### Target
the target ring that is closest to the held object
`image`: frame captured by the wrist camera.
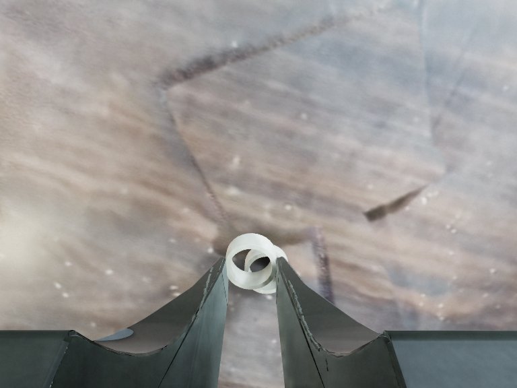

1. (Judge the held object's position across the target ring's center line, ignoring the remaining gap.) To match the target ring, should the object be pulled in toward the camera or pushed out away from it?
Pushed out

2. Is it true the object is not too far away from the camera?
Yes

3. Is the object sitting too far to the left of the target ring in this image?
Yes

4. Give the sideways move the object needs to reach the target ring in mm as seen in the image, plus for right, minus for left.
+6.9 mm

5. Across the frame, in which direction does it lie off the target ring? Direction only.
left

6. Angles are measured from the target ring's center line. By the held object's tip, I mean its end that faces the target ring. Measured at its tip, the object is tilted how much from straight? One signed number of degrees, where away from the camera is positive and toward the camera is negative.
-6.3°
